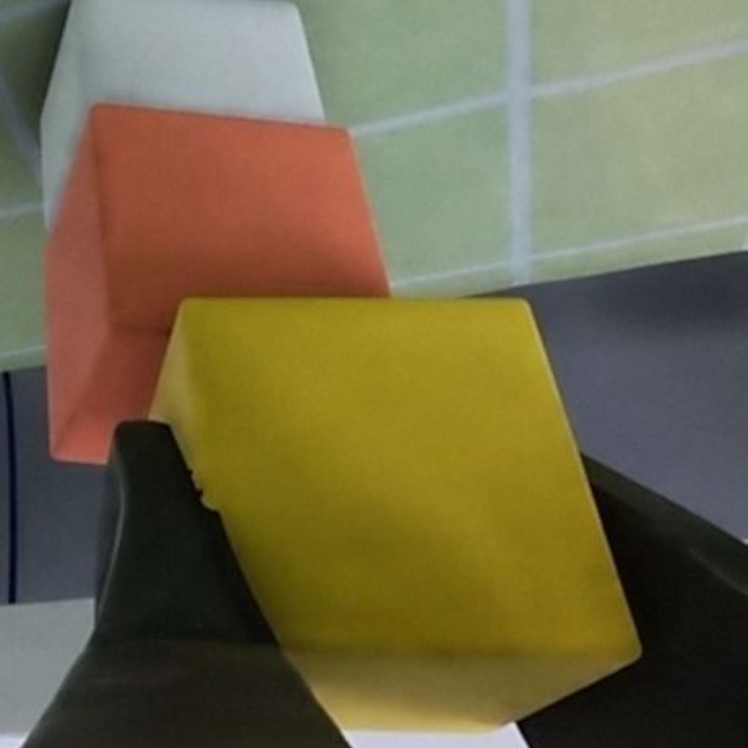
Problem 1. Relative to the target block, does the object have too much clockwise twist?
No.
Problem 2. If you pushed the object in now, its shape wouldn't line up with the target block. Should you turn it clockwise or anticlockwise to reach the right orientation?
Turn it clockwise.
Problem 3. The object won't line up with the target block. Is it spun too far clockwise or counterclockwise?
It's spun 8.4° too far counterclockwise.
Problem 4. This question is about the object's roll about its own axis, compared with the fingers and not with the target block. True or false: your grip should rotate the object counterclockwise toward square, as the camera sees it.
False
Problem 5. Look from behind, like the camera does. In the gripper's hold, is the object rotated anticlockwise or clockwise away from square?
It's rotated anticlockwise by 4.4 degrees.
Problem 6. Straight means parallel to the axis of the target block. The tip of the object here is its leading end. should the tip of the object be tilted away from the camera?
yes
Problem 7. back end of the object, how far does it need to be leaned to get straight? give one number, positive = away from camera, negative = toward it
-2.5°
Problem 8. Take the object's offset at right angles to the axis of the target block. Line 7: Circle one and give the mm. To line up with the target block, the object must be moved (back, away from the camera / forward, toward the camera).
Back, away from the camera, 12.0 mm
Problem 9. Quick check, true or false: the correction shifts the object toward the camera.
False
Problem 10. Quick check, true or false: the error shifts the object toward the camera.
True
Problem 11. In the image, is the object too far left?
No
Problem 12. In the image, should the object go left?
Yes
